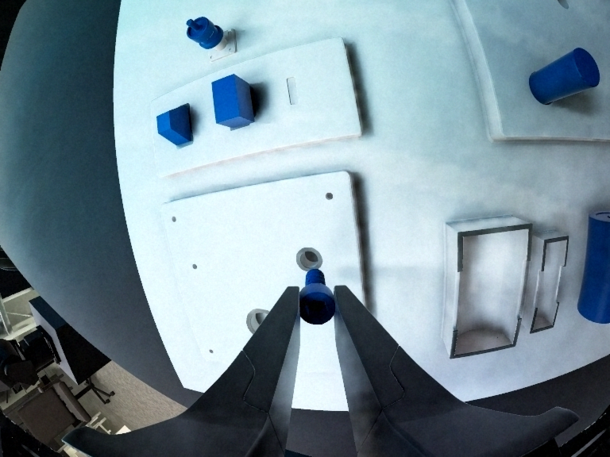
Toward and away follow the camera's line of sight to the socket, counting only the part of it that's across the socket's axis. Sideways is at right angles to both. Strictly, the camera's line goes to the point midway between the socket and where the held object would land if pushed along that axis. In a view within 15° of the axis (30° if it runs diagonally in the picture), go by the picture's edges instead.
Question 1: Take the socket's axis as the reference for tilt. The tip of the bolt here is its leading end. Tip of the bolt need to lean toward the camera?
Yes

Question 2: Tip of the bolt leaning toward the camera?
No

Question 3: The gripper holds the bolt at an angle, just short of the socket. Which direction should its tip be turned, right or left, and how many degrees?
Right, 10.8 degrees

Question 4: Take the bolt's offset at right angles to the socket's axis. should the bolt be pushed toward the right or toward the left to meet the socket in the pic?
toward the left

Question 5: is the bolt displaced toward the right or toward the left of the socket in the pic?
toward the right
